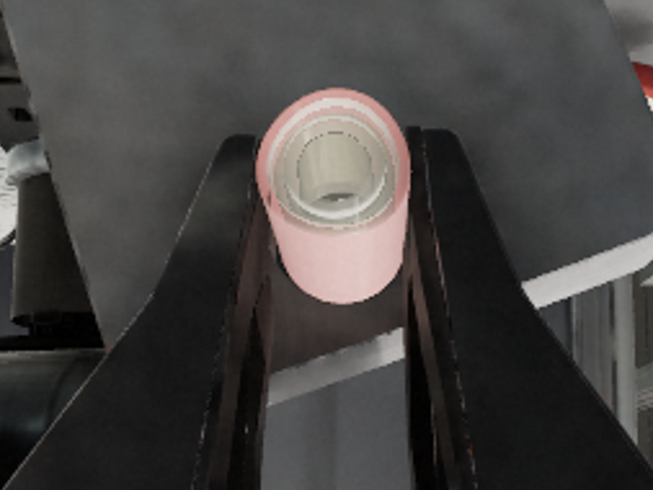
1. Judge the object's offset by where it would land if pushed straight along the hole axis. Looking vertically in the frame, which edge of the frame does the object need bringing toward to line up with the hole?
The top edge

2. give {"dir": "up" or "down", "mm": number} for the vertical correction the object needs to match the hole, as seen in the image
{"dir": "up", "mm": 2.5}

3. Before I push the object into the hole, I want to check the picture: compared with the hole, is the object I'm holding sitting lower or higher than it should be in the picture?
lower
